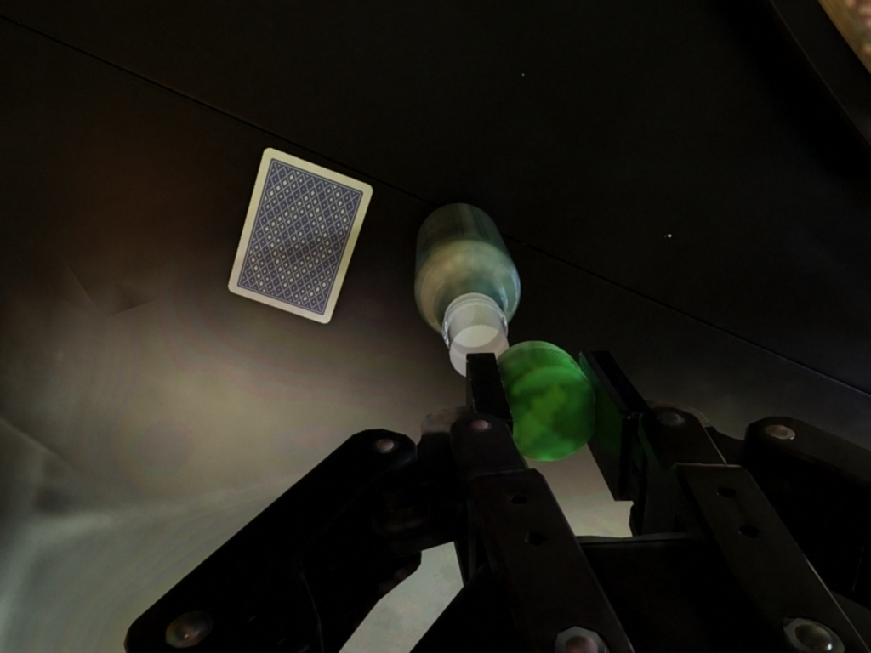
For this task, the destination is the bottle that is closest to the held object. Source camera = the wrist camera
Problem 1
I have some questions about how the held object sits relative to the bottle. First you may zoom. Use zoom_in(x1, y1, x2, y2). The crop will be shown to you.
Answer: zoom_in(330, 190, 610, 470)
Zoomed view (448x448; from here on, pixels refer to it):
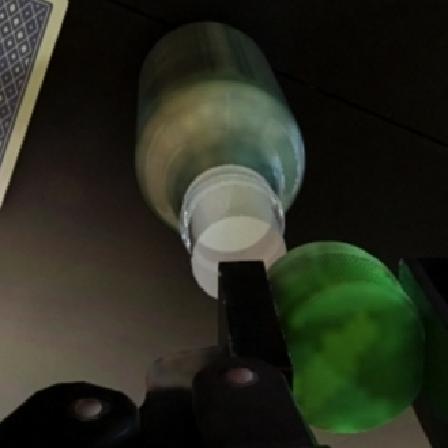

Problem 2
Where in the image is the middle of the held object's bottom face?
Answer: [324, 310]

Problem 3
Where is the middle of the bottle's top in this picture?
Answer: [239, 260]

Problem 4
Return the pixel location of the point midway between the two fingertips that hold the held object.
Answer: [329, 313]

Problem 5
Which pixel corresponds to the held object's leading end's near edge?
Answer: [306, 243]

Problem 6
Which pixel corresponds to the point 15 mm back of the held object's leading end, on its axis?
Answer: [340, 342]

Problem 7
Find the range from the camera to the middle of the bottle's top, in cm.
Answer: 22.2 cm

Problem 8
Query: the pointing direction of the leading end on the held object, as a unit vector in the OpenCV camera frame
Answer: [-0.02, -0.24, 0.97]

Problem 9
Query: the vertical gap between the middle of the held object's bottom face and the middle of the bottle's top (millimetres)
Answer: 46

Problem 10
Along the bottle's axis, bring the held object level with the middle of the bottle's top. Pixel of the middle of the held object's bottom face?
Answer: [291, 215]

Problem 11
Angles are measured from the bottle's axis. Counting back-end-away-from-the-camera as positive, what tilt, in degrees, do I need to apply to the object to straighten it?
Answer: 6.6 degrees

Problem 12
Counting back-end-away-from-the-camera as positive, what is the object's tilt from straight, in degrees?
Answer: -6.6 degrees

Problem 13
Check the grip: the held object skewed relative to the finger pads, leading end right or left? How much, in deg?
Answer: 0.5 degrees left

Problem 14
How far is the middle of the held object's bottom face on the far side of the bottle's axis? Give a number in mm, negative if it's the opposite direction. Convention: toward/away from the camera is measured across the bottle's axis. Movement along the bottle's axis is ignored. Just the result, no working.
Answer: -7

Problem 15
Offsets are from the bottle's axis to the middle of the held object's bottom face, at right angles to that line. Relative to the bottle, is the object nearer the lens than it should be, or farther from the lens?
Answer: Nearer

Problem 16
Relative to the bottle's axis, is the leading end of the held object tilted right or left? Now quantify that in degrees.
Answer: 2.6 degrees left

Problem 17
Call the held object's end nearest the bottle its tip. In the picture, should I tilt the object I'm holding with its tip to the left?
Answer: No

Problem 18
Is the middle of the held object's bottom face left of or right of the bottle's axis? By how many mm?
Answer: 13 mm right

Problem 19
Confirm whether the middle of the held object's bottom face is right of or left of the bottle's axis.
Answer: Right
